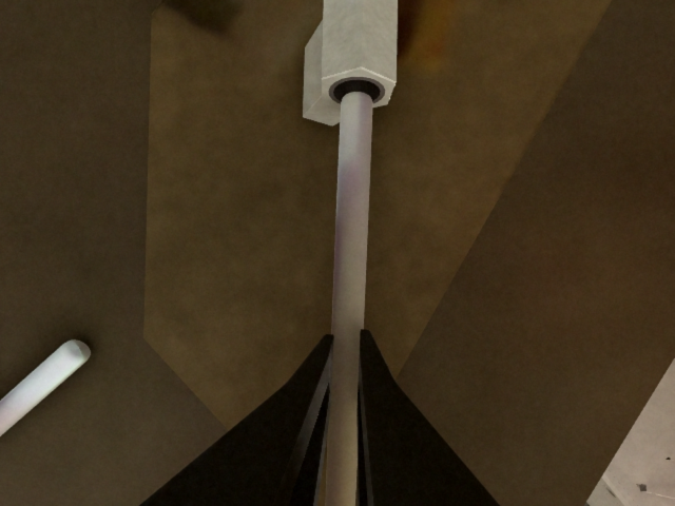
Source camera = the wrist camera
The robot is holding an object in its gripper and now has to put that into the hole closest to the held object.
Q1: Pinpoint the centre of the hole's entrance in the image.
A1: (356, 93)
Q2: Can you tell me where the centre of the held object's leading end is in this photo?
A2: (357, 98)
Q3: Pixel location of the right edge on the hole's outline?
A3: (380, 93)
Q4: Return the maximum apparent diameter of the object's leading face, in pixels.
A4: 30
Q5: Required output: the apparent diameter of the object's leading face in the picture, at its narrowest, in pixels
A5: 18
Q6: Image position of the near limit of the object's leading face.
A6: (357, 89)
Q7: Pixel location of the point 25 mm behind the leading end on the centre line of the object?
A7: (354, 162)
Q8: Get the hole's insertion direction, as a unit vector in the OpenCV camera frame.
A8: [0.03, -1.00, 0.06]
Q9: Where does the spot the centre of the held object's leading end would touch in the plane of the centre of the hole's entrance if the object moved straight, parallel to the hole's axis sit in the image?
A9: (357, 97)
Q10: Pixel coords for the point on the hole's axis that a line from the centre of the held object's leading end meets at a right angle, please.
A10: (356, 94)
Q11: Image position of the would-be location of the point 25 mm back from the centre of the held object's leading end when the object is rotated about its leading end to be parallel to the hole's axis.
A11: (355, 164)
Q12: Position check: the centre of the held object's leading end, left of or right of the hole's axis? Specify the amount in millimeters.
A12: 0.2 mm right
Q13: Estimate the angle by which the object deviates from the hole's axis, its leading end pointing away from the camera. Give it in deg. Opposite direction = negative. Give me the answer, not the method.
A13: 5
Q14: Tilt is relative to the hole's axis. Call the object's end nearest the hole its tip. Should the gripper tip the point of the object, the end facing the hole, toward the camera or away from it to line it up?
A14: Toward the camera
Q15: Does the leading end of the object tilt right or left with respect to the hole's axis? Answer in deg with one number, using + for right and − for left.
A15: 1
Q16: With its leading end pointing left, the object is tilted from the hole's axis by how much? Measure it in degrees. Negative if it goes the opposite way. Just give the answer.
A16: -1
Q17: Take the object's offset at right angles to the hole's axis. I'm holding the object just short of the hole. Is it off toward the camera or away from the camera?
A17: It's off away from the camera.
